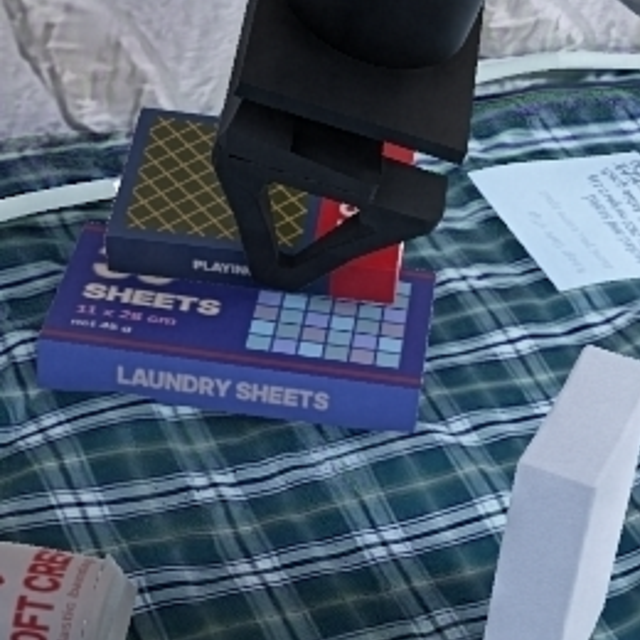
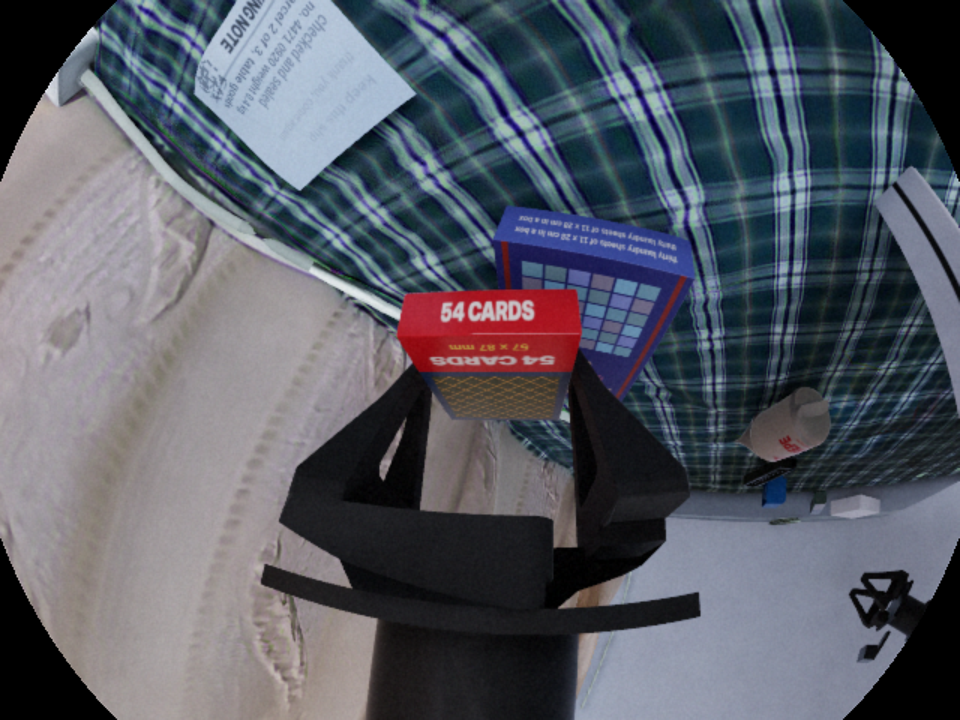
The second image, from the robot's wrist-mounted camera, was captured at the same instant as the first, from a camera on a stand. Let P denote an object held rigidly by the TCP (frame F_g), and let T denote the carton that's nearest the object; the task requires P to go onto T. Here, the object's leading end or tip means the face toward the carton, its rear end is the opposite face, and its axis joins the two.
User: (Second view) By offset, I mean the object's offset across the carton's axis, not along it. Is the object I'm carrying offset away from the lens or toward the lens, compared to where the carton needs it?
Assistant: It's offset away from the lens.

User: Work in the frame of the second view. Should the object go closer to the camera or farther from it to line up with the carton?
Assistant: Closer

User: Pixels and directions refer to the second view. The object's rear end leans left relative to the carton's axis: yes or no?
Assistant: no

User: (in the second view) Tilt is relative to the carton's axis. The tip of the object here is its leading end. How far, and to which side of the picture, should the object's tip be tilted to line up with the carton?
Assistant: 14° to the right

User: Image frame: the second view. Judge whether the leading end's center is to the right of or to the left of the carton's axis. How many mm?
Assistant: left, 32 mm

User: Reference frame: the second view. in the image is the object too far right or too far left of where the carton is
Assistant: too far left
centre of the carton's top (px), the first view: (248, 302)
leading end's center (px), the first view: (265, 223)
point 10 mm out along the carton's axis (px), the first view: (250, 277)
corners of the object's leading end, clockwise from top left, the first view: (142, 143), (412, 178), (394, 306), (106, 273)
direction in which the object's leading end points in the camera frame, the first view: [-0.20, 0.63, 0.75]
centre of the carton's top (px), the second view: (575, 349)
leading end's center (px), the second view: (499, 352)
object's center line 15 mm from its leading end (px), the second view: (498, 383)
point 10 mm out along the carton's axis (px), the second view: (571, 369)
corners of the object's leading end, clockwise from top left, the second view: (403, 292), (578, 287), (558, 389), (453, 389)
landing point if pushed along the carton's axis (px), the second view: (504, 334)
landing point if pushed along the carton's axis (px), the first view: (264, 246)

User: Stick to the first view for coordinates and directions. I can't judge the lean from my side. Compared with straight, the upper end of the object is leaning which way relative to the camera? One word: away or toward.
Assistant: toward

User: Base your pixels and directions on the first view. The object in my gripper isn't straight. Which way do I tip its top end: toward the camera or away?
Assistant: Away from the camera.
